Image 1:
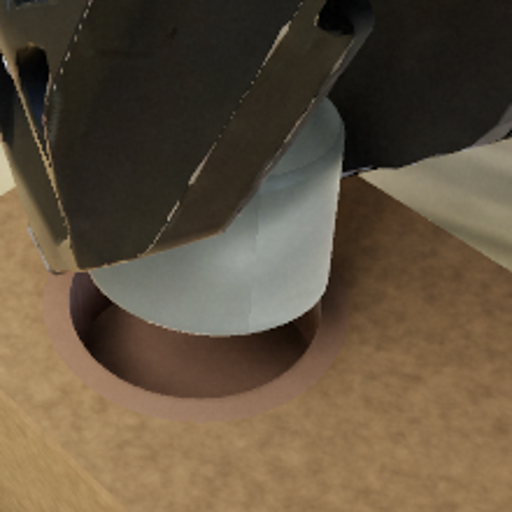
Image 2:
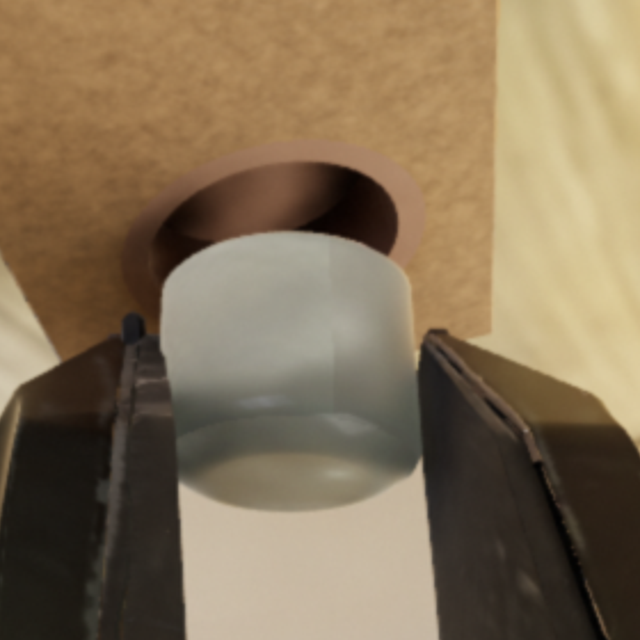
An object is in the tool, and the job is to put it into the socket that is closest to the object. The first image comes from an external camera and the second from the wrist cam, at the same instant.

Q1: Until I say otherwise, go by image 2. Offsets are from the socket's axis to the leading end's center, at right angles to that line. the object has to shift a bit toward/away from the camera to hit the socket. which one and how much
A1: away, 1.8 mm
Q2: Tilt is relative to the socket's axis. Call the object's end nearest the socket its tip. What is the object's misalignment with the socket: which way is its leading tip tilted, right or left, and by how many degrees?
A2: Right, 11 degrees
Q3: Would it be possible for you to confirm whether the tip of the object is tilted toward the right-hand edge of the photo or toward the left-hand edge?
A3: It is tilted toward the right-hand edge.
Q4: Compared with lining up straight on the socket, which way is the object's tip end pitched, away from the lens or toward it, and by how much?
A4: Toward the lens, 6°
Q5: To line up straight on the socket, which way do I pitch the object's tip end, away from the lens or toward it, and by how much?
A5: Away from the lens, 6°
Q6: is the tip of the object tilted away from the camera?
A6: no
